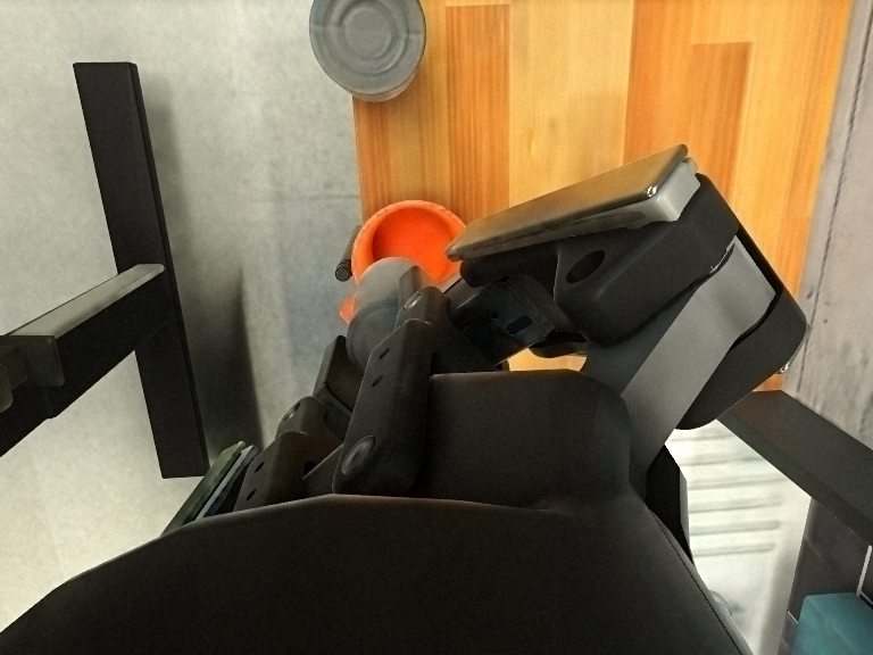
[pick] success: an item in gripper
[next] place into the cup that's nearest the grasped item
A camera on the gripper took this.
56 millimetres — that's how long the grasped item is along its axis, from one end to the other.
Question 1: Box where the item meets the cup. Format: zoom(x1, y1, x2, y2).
zoom(270, 90, 520, 340)
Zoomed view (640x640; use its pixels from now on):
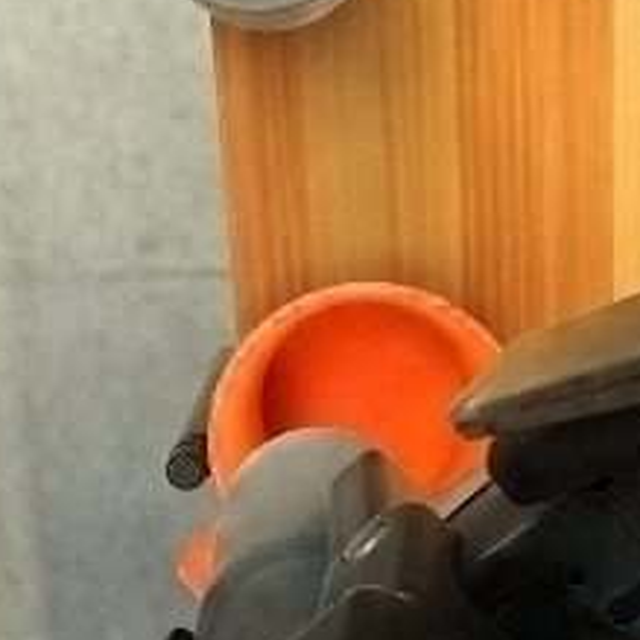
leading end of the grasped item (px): [320, 521]
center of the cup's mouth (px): [370, 446]
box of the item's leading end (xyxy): [223, 427, 416, 611]
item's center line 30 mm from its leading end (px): [319, 587]
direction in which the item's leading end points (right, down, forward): [-0.06, -0.34, 0.94]
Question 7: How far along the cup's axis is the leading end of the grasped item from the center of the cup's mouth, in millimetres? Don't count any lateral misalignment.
Can't tell exactly when looking along the axis: probably 48 to 75 mm. A look from the side would settle it.
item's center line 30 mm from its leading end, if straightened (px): [321, 586]
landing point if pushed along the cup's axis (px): [318, 442]
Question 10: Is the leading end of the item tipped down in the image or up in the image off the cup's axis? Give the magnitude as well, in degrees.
0 degrees
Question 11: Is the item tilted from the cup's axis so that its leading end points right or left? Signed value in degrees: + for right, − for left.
1
